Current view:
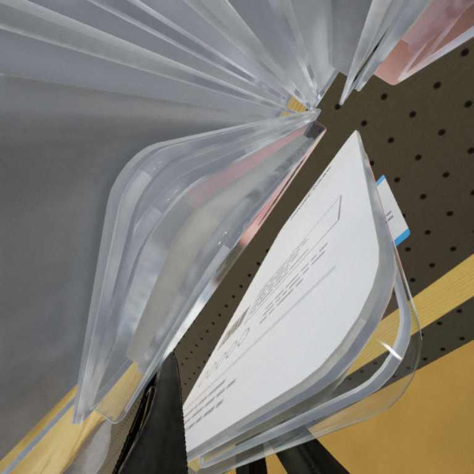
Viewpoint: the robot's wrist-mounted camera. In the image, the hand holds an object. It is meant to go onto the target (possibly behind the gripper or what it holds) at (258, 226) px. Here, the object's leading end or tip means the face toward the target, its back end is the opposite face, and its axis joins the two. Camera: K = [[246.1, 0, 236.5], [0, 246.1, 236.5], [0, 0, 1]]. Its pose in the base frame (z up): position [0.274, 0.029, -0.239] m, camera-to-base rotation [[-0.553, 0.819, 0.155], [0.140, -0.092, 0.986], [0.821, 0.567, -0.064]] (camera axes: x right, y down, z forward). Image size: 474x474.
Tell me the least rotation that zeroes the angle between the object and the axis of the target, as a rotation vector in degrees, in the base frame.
[-1, 0, 0]
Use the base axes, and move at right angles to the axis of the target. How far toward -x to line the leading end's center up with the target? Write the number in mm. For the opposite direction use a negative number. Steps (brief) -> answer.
Move toward the bottom of the picture ≈ 5.4 mm, along [1.00, -0.05, 0.00]
Move away from the viewer ≈ -7.4 mm, along [0.05, 1.00, 0.00]
x: 5.4 × 1.0 + -7.4 × 0.05 = 5.0 mm
Final answer: -5.0
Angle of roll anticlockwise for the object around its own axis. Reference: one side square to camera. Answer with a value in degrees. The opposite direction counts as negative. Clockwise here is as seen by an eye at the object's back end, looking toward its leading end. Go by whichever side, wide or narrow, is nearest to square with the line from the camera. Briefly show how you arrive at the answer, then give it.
Across its leading end, its midline runs from [246, 291] to [360, 147]
Square to the camera, that would run from [236, 312] to [350, 151]
So it's rolled about 28° anticlockwise
Final answer: 28
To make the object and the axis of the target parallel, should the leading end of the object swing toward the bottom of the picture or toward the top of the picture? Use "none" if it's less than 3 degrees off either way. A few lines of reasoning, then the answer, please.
Leading end at [290, 235]
10 mm back along its center line: [305, 246]
If it were straight, that would be at [305, 246]
The difference has a component of 0.0 px toward the top of the picture
At about 1.86 px/mm, that's 0.0 / 1.86 = 0.0 mm
Its back end leans asin(0.0 / 10) = 0° that way
Final answer: none
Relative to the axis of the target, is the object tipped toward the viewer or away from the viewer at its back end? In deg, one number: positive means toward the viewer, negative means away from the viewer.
1
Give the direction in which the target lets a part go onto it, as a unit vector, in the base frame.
[0.00, 0.00, -1.00]
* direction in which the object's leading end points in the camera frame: [-0.82, -0.57, 0.07]
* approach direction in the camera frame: [-0.82, -0.57, 0.06]
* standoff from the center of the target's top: 16.8 mm
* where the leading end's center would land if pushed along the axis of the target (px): [264, 218]
